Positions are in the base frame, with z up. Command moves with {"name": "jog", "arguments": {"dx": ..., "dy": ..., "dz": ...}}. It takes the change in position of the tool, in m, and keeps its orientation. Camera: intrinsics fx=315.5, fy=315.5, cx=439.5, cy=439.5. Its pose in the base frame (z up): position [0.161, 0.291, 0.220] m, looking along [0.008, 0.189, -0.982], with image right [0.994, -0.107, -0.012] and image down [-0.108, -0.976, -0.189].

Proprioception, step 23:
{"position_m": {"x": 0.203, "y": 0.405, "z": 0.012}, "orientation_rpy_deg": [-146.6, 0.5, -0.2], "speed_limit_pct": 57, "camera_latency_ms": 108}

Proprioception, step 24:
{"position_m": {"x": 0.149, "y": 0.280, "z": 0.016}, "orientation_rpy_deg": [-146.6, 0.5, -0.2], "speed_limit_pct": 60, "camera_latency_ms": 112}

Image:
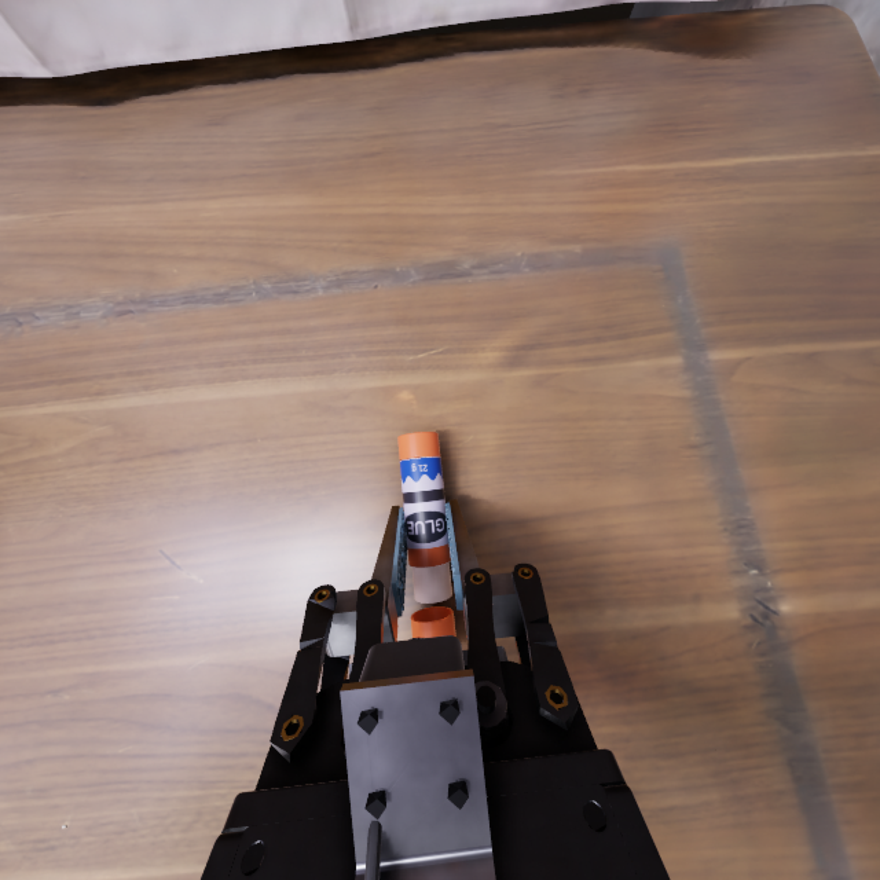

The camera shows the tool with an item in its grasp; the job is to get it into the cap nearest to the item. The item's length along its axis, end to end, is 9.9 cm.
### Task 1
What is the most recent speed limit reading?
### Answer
60%
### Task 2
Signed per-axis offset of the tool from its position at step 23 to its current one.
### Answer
{"x": -0.054, "y": -0.125, "z": 0.004}
